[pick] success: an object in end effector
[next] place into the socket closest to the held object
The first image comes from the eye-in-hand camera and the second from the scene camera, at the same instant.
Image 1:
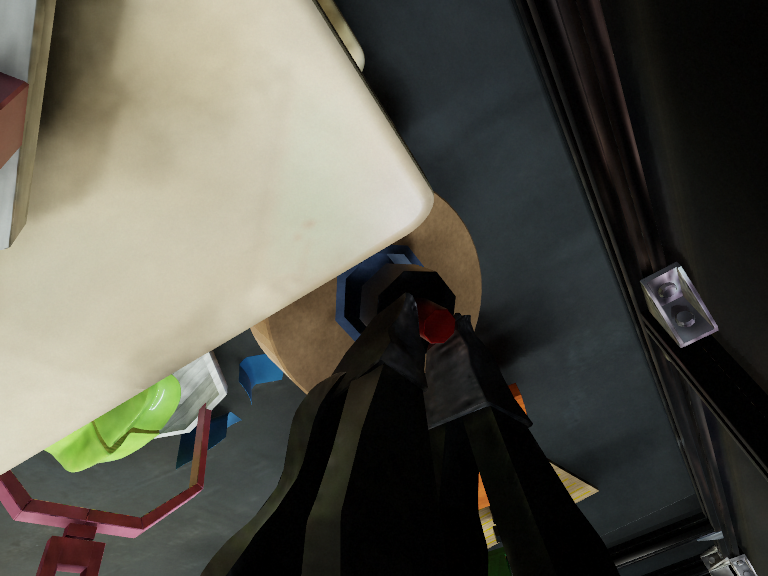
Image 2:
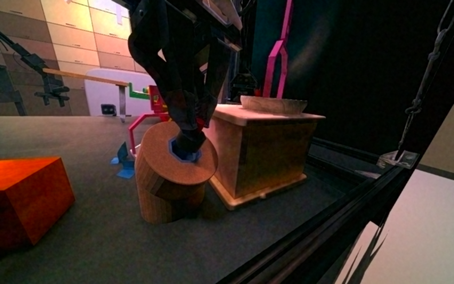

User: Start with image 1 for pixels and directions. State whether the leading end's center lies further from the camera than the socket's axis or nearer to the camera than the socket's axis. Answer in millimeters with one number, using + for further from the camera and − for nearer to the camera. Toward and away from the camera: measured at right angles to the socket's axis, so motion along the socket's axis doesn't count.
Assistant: 1
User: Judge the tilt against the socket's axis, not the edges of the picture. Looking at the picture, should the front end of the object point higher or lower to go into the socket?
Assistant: lower
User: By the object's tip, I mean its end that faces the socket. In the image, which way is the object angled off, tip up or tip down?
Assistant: Tip up
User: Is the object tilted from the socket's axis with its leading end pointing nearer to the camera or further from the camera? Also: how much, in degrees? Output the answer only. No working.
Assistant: Further, 4 deg
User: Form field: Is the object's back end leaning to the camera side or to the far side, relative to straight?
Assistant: The back end leans 4° to the camera side.
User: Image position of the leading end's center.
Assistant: (397, 302)
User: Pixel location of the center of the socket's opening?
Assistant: (385, 297)
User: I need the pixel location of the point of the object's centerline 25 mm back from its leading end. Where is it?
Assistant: (433, 323)
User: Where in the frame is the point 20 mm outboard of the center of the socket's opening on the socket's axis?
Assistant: (417, 306)
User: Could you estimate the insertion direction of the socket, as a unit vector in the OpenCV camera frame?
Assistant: [-0.45, -0.11, 0.89]
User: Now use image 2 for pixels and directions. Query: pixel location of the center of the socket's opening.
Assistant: (185, 148)
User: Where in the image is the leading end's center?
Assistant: (188, 143)
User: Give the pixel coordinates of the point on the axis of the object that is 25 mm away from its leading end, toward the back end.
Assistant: (199, 124)
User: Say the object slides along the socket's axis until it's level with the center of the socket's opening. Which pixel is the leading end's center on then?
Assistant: (185, 148)
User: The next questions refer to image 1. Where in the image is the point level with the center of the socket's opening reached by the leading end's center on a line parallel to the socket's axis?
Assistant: (386, 299)
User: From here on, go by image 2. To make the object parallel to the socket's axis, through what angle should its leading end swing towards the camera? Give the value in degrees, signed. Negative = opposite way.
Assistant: -6
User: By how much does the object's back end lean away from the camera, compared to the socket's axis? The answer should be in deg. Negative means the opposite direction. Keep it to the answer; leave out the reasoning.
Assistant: 6
